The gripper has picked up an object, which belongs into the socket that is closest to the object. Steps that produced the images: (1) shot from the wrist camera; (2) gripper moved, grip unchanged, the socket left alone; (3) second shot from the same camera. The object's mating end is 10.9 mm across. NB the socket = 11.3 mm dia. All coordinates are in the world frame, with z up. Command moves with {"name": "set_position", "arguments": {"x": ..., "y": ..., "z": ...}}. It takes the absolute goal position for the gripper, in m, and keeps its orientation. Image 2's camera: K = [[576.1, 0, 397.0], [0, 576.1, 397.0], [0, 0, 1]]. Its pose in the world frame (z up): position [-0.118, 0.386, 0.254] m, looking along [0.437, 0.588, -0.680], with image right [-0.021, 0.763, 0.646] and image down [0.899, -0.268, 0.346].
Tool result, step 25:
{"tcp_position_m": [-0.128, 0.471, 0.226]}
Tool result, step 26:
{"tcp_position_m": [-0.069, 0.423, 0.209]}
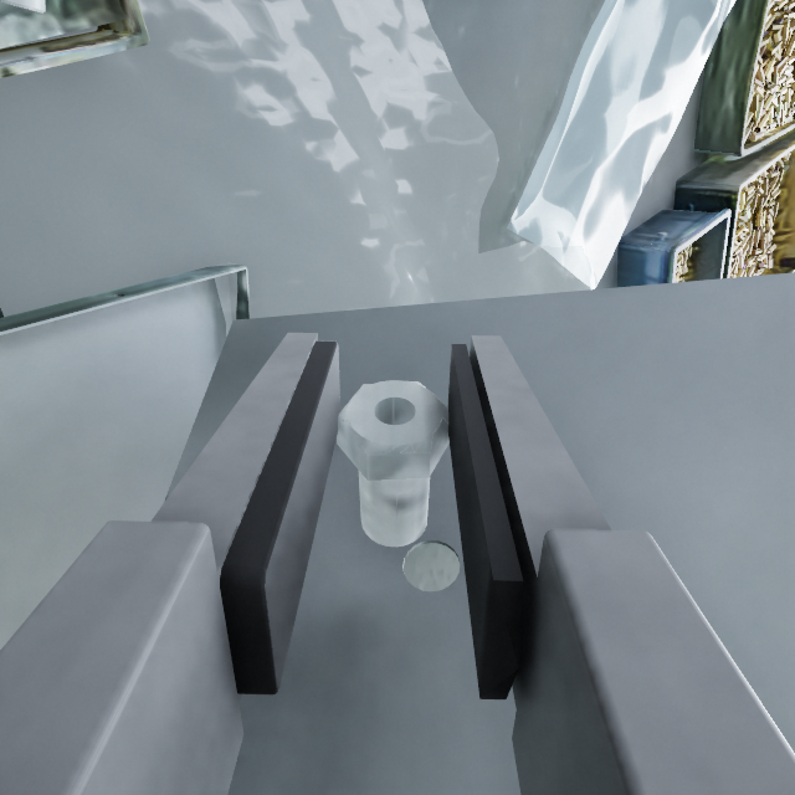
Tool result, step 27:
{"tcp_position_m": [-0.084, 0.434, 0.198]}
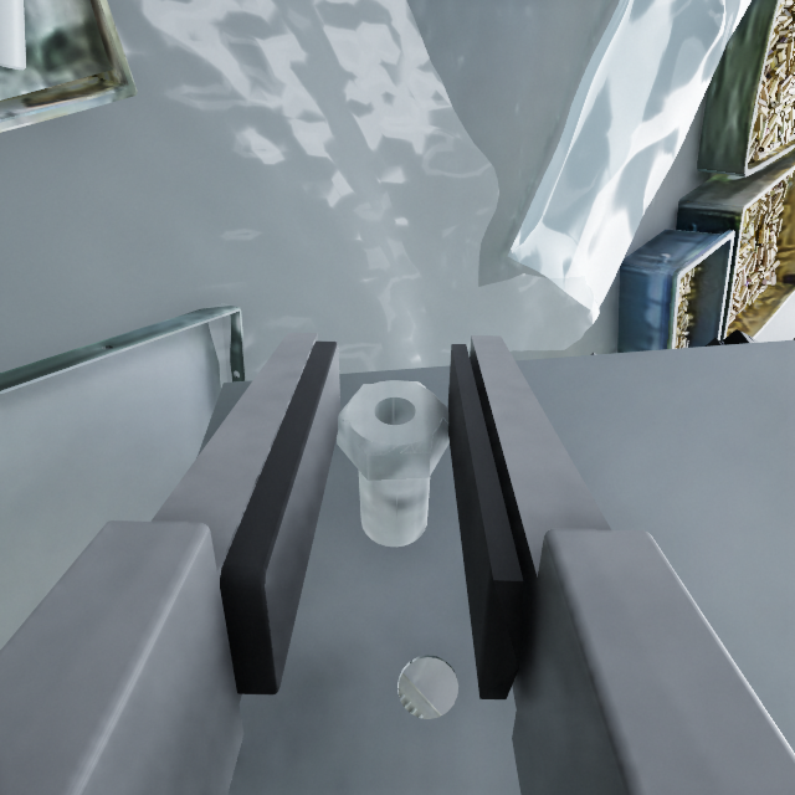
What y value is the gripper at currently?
0.434 m
